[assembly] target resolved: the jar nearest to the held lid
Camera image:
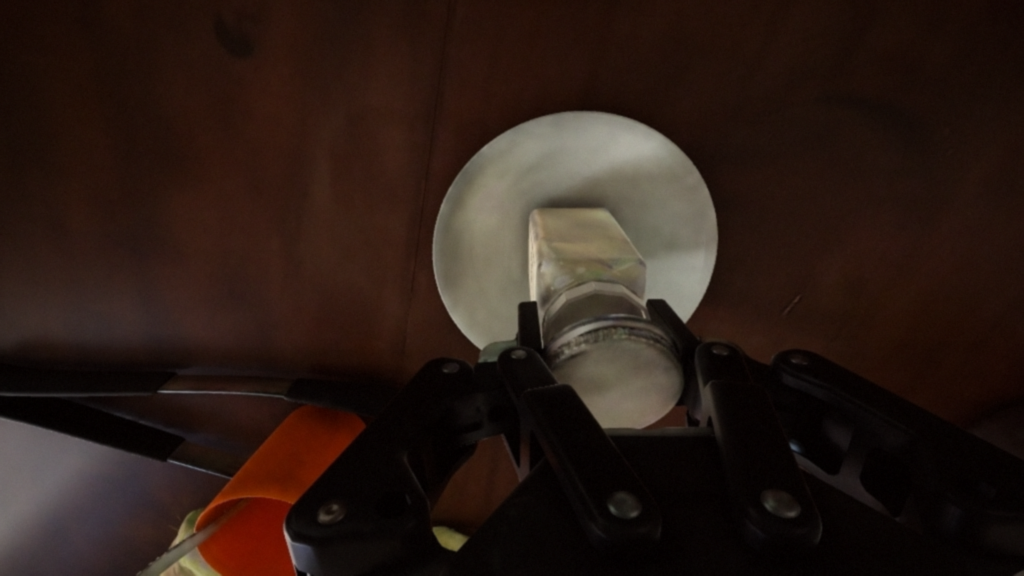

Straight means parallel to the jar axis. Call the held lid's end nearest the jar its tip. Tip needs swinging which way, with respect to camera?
Away from the camera.
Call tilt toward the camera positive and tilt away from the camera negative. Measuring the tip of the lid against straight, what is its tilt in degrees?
+10°
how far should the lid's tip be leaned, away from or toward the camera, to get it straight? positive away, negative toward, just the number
+10°
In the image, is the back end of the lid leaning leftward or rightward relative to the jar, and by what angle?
Leftward, 4°
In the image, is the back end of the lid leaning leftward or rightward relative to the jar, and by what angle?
Leftward, 4°
